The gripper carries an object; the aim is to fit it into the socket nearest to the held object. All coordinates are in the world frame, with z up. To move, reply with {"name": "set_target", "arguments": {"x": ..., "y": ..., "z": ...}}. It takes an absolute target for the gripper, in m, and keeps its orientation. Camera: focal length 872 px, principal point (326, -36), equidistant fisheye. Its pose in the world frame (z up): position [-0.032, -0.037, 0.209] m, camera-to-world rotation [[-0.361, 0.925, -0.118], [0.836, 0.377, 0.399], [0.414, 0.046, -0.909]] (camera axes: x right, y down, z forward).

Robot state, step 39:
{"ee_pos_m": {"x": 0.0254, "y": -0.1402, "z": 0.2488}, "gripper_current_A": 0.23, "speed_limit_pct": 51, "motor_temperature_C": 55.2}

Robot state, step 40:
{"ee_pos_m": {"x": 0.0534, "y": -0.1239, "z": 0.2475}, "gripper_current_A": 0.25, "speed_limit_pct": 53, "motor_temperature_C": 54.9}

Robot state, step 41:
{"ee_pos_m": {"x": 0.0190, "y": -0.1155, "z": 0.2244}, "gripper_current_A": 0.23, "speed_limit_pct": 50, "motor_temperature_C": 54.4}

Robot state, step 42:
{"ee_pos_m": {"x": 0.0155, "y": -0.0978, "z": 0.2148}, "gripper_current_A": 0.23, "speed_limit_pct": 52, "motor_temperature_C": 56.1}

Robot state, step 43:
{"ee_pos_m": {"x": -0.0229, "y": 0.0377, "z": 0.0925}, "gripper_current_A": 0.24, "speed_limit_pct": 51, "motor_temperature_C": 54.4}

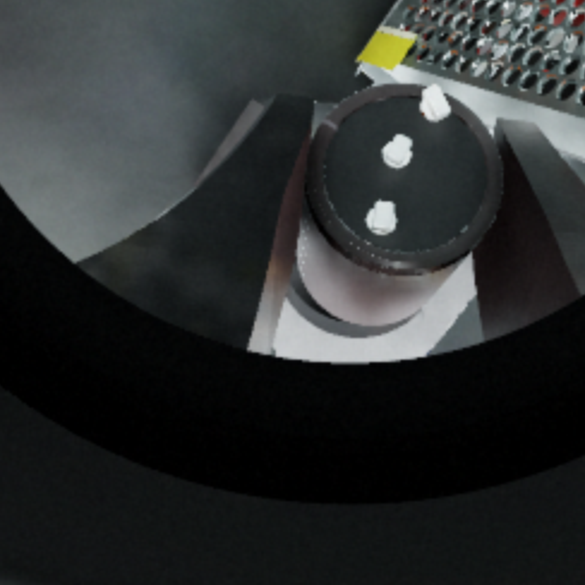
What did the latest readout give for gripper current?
0.24 A

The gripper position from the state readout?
{"x": -0.0229, "y": 0.0377, "z": 0.0925}

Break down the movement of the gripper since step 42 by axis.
{"x": -0.0384, "y": 0.1355, "z": -0.1223}
